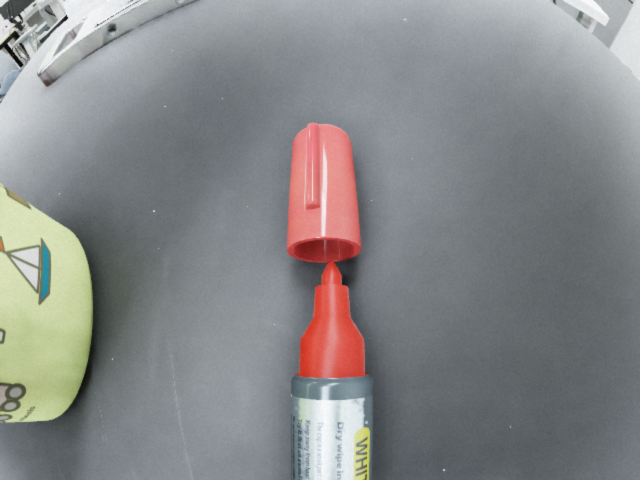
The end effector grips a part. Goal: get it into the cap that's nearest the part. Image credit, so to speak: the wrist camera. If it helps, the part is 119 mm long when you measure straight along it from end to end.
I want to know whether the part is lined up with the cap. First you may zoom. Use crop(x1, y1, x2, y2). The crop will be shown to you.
crop(230, 200, 450, 420)
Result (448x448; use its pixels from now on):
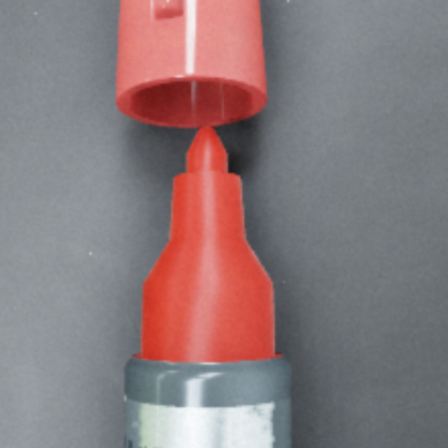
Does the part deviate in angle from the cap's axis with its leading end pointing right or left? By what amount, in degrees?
1° right
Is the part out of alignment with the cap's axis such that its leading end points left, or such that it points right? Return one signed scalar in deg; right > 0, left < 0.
1
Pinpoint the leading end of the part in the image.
(206, 126)
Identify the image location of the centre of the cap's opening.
(191, 105)
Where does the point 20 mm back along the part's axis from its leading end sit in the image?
(207, 300)
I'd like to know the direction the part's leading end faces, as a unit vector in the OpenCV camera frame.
[0.00, -0.93, 0.38]
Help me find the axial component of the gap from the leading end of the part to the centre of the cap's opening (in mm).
2.7
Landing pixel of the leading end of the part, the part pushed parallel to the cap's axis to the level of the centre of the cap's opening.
(206, 104)
